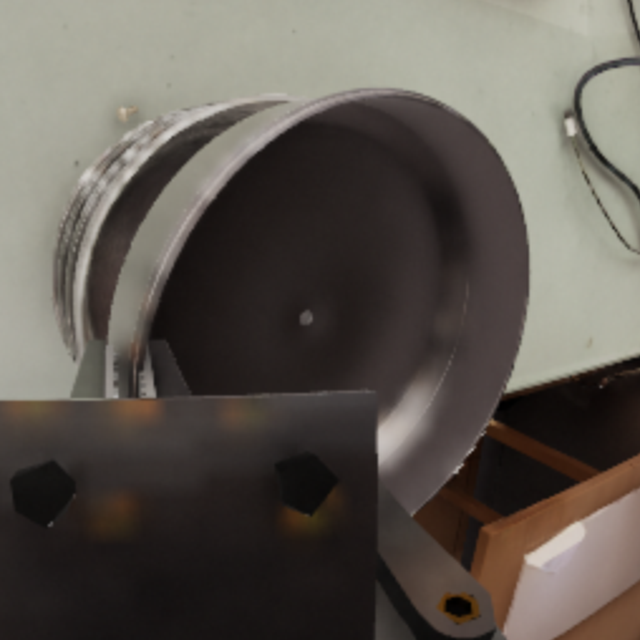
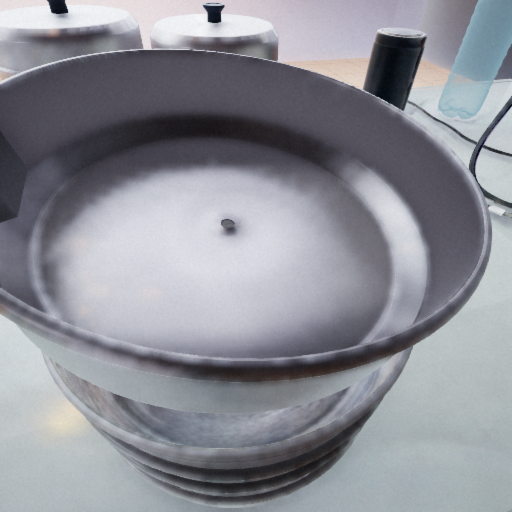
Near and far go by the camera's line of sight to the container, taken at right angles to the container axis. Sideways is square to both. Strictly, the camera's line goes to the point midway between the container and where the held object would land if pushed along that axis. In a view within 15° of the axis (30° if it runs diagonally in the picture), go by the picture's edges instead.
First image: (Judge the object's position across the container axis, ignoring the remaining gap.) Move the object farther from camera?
Yes
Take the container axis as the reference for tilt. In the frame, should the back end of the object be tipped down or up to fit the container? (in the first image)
up
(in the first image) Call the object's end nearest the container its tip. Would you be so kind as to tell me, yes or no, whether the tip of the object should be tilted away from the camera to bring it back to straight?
Yes
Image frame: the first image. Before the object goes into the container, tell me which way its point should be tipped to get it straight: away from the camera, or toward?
Away
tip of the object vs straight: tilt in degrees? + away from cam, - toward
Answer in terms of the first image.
-7°
